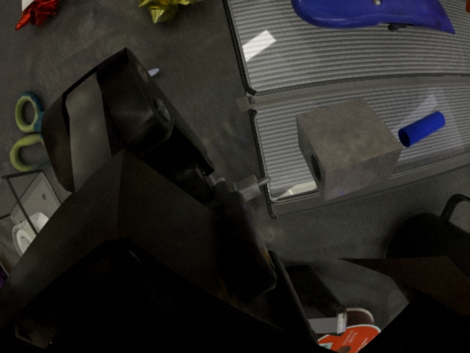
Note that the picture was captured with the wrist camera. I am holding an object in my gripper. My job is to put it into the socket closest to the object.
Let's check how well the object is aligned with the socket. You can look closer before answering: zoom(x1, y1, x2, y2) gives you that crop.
zoom(210, 80, 350, 220)
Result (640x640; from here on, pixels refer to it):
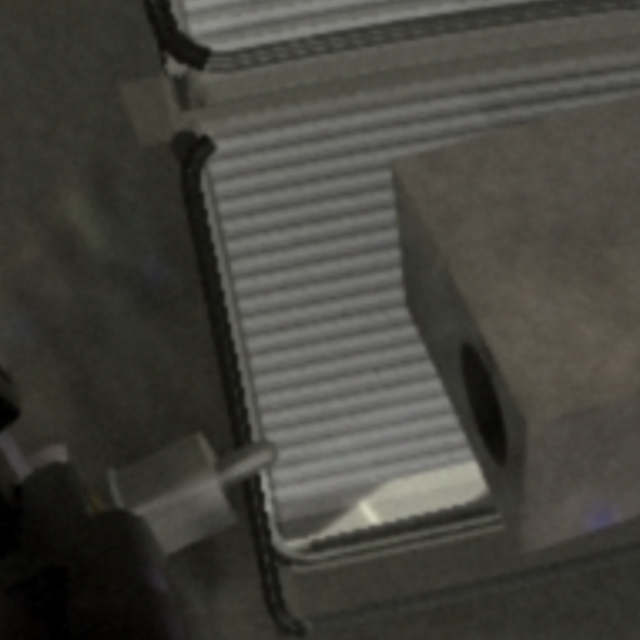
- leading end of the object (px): [277, 446]
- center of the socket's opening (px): [483, 403]
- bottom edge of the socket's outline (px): [501, 465]
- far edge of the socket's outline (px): [470, 407]
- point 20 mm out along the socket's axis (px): [338, 448]
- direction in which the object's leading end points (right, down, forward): [0.88, -0.44, -0.18]
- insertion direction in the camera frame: [0.95, -0.29, -0.12]
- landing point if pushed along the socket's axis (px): [482, 383]
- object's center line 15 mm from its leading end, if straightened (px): [164, 481]
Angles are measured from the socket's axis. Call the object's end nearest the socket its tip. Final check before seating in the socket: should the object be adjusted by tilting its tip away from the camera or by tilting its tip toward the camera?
It should be adjusted by tilting its tip 4° away from the camera.
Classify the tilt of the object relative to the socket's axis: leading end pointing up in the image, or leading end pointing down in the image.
up
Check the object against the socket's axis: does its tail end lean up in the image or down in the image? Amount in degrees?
down, 9°
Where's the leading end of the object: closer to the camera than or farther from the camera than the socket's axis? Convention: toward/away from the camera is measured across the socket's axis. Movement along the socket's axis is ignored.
closer
